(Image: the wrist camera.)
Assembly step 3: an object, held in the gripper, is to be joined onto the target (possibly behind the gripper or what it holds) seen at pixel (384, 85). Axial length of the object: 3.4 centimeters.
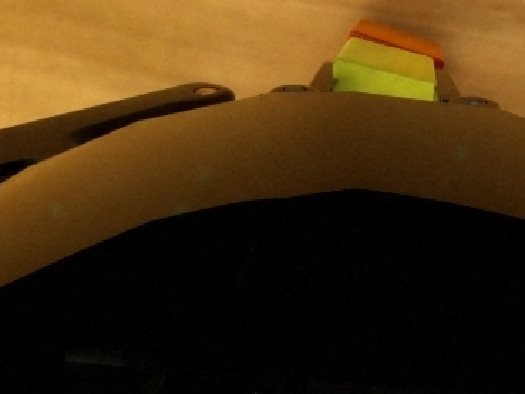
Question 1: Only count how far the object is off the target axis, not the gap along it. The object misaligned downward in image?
Yes
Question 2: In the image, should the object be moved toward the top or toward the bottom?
Top
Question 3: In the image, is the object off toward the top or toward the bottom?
Bottom
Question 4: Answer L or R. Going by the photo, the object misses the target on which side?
R
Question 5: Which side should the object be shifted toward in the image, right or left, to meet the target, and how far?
Left, 1.5 mm
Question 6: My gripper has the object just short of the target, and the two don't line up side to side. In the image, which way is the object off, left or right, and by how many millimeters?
Right, 1.5 mm
